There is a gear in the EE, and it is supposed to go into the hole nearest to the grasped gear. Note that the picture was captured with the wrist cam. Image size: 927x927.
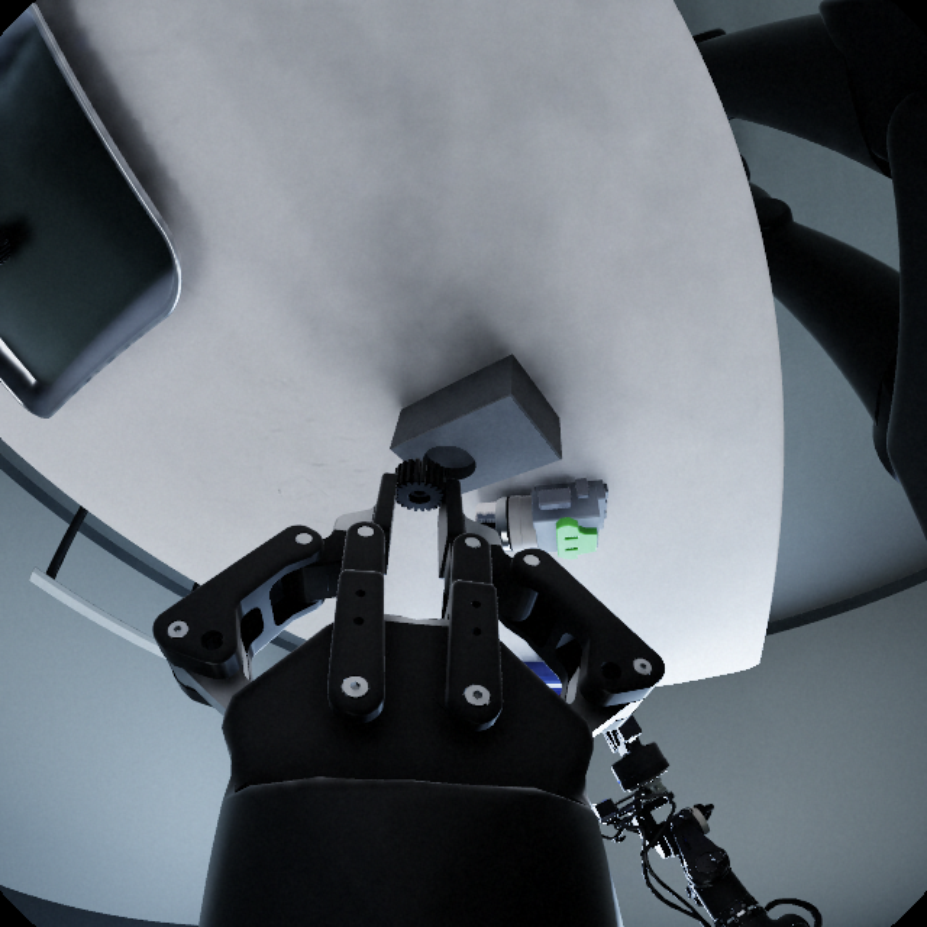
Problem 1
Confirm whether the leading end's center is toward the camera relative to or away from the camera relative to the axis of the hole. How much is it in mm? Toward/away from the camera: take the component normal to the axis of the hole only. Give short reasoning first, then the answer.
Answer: Leading end at [420, 473], hole at [449, 463]
Gap along the axis ≈ 10.4 mm
Pushed straight in, it lands at [425, 454]
Its miss has a component of 4.4 px toward the camera
Scale that way ≈ 1.48 px/mm
Offset = 4.4 / 1.48 = 3.0 mm
Answer: toward, 3.0 mm

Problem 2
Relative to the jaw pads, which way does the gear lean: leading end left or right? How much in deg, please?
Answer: 0 deg

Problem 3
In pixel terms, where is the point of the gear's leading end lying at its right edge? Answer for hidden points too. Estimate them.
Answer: [447, 476]

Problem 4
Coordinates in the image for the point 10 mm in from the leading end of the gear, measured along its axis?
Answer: [419, 493]

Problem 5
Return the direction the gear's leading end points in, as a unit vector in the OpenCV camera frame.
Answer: [0.01, -0.78, 0.63]

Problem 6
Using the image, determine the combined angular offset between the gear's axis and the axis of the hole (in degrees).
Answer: 6 deg
